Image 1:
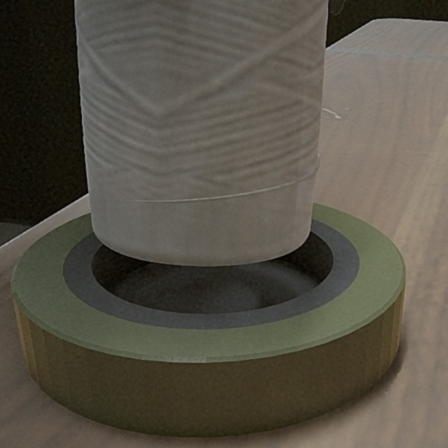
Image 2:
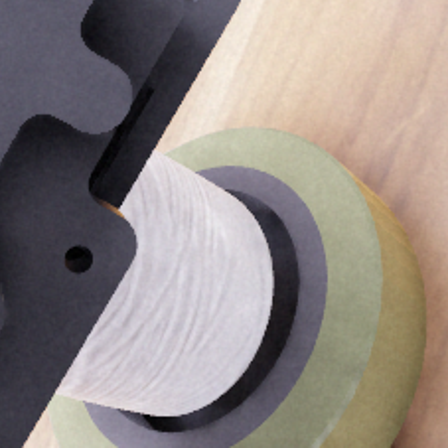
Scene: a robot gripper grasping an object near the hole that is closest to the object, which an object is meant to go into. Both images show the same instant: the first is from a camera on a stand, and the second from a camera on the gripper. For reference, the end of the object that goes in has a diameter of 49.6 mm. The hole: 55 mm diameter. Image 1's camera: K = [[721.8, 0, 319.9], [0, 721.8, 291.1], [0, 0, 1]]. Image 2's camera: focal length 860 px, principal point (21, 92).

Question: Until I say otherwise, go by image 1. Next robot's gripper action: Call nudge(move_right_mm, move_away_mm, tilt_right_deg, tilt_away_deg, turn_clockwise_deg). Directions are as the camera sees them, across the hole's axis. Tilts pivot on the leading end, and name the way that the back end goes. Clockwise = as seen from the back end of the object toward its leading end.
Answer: nudge(2.4, -1.3, -2, -7, 0)
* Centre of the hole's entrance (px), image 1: (215, 255)
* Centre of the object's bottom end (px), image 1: (203, 238)
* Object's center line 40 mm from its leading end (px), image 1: (204, 55)
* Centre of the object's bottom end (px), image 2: (183, 299)
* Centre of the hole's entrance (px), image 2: (186, 302)
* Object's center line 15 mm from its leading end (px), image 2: (135, 279)
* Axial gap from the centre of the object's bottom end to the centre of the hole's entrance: 4 mm
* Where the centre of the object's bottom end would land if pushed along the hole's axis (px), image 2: (195, 306)
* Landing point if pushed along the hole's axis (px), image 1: (204, 253)
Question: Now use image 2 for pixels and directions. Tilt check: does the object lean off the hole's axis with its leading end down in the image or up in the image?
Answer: Up
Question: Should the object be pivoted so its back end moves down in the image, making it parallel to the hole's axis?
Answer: No
